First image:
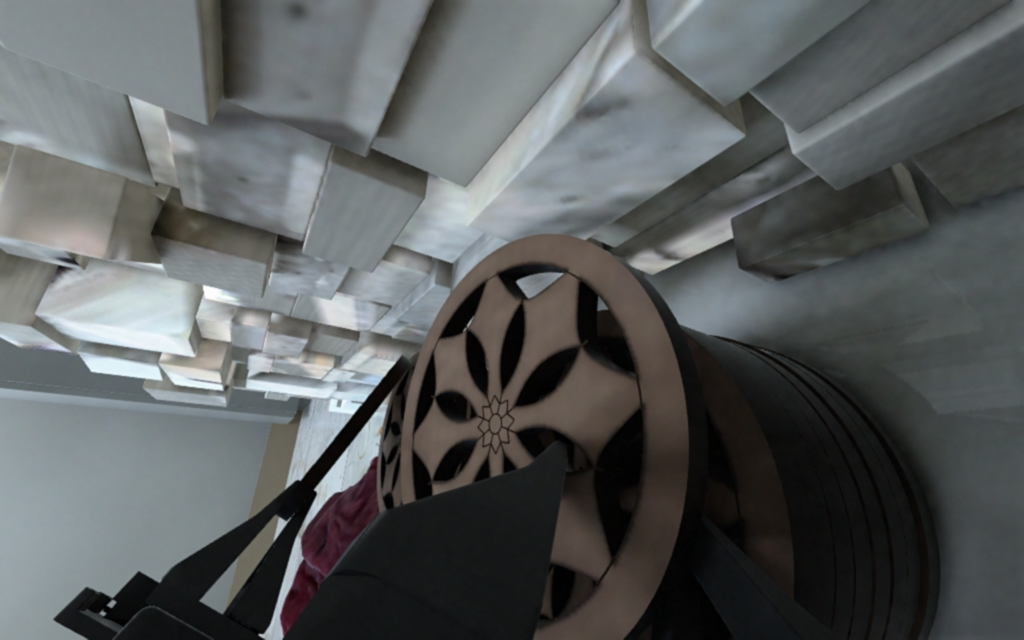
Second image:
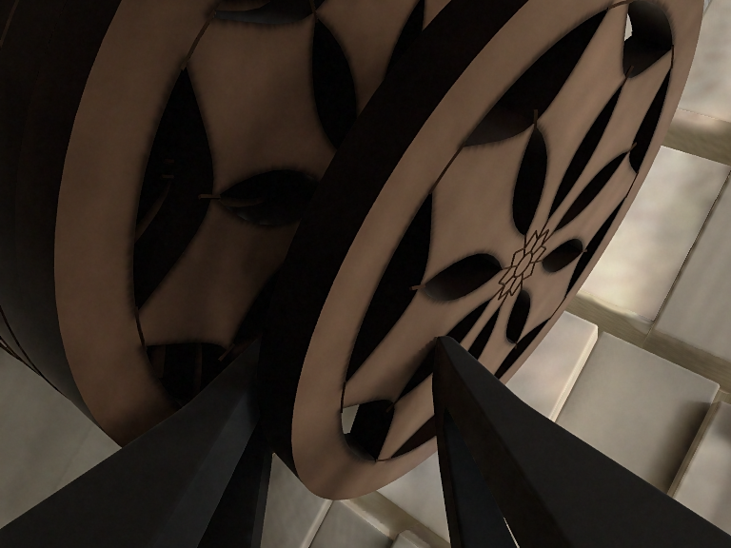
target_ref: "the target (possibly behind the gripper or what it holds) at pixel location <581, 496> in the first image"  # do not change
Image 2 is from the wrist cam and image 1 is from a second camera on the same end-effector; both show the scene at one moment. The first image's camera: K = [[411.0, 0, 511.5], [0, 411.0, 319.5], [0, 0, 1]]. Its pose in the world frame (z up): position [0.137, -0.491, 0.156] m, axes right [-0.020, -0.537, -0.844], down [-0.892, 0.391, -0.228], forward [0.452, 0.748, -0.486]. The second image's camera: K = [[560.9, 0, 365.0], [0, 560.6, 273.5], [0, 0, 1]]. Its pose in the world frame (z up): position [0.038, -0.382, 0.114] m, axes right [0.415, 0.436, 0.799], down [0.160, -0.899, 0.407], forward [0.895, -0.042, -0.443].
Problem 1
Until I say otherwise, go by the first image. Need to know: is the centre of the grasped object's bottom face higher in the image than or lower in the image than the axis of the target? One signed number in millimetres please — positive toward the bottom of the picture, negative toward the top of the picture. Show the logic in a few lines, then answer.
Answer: Leading end at [516, 425], target at [581, 496]
Gap along the axis ≈ 23.8 mm
Pushed straight on, it lands at [568, 432]
Its miss has a component of 63.2 px toward the top of the picture
Scale that way ≈ 2.87 px/mm
Offset = 63.2 / 2.87 = 22.0 mm
Answer: -22.0

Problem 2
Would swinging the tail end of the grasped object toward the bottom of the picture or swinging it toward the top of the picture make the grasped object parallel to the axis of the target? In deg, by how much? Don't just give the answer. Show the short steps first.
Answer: Leading end at [516, 425]
10 mm back along its center line: [494, 423]
If it were straight, that would be at [492, 422]
The difference has a component of 1.2 px toward the bottom of the picture
At about 3.0 px/mm, that's 1.2 / 3.0 = 0.4 mm
Its tail end leans asin(0.4 / 10) = 2° that way, so its leading end points toward the top of the picture
Answer: 2 degrees up

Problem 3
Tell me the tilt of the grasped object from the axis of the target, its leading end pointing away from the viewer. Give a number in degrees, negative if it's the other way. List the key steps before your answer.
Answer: If it were straight, the grasped object would be seen about 58° from end-on
It's seen about 48° from end-on
Its tail end leans 58 - 48 = 10° toward the viewer, so its leading end points away from the viewer
Answer: 10

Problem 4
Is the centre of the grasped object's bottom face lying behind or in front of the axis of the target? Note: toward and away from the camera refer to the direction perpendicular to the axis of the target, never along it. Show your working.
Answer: The first image: leading end at [516, 425], target at [581, 496]
The second image: leading end at [489, 243], target at [361, 198]
Let g be the gap along the axis, d the offset away from the first image's camera, and s the offset downward in the first image
s ≈ -22.0 mm
In the first image it looks 21.9 mm out along the axis: 0.75 g + 0.66 d + 0.06 s = 21.9
In the second image it looks -2.3 mm across the axis (down is positive): -0.97 d - 0.26 s = -2.3
Solving: g = 23.7 mm, d = 8.3 mm
Answer: Behind
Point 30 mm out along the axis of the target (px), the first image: [509, 494]
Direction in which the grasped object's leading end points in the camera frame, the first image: [0.75, 0.23, 0.62]
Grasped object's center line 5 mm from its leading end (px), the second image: [506, 254]
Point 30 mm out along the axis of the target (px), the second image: [482, 251]
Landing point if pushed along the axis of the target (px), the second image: [406, 208]

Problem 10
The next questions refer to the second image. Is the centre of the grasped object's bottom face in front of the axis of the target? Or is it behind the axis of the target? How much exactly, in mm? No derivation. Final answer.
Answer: 23.4 mm behind

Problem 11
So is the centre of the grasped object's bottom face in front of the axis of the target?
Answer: No

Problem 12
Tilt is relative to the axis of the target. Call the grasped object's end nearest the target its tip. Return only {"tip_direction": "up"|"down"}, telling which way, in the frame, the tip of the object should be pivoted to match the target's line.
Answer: {"tip_direction": "down"}

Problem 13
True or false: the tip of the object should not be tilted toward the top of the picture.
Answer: True
